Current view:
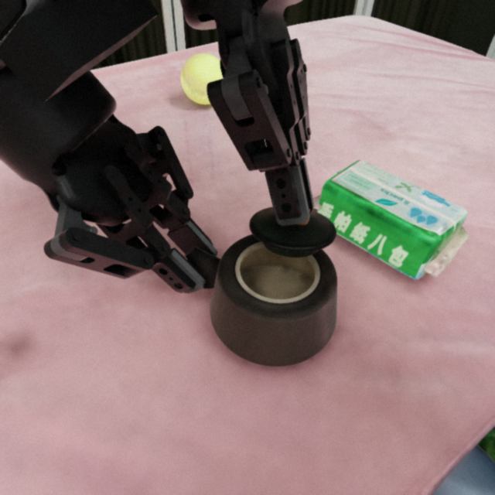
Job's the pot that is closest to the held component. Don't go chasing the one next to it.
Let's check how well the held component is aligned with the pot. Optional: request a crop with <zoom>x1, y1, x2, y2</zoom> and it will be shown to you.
<zoom>200, 170, 380, 350</zoom>
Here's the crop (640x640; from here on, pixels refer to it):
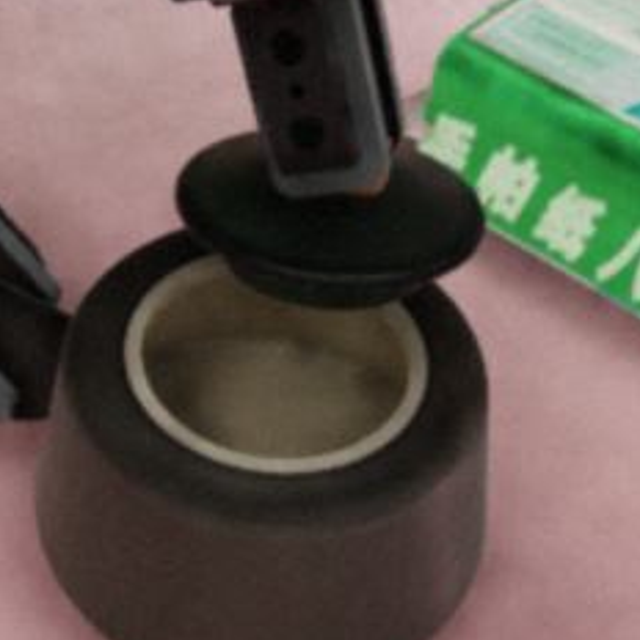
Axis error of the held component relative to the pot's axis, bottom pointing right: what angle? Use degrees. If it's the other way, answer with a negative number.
-1
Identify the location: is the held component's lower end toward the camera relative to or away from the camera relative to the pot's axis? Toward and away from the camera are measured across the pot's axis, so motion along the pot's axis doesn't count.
away
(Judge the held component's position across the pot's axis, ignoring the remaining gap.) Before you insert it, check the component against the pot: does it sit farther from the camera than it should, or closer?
Farther
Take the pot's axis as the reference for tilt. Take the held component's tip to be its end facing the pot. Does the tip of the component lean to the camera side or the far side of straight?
It leans to the camera side, by 13°.
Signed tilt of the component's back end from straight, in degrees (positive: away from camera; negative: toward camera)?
+13°
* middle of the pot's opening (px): (275, 351)
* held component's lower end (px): (322, 253)
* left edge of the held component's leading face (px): (218, 239)
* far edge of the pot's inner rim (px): (288, 258)
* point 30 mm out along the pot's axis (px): (287, 243)
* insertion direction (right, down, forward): [-0.02, 0.71, 0.71]
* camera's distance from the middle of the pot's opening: 28.4 cm
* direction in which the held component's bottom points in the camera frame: [-0.06, 0.84, 0.54]
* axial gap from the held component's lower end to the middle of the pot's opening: 13.8 mm
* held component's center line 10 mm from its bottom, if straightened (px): (326, 216)
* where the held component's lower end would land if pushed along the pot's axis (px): (315, 300)
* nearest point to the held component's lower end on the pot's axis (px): (280, 303)
